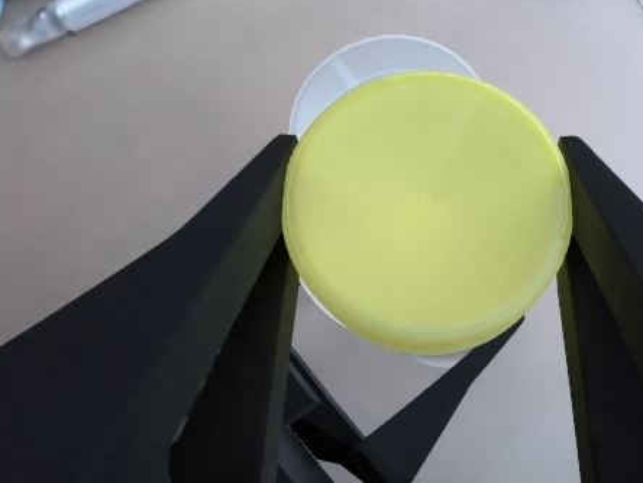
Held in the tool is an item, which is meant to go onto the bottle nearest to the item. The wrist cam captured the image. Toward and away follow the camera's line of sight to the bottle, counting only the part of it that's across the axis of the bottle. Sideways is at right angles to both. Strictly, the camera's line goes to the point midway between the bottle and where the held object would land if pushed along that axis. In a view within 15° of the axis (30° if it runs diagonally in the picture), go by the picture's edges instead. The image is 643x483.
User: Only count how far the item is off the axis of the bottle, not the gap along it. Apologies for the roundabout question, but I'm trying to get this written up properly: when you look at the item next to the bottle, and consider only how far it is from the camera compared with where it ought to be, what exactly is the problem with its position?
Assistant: It's too close to the camera
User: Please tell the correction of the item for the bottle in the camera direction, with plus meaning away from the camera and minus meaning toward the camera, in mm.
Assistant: +21.6 mm
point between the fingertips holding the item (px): (428, 165)
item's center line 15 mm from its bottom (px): (427, 202)
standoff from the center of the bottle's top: 4.2 mm
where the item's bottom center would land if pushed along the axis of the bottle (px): (429, 234)
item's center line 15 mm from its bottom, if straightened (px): (418, 205)
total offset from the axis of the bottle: 21.6 mm
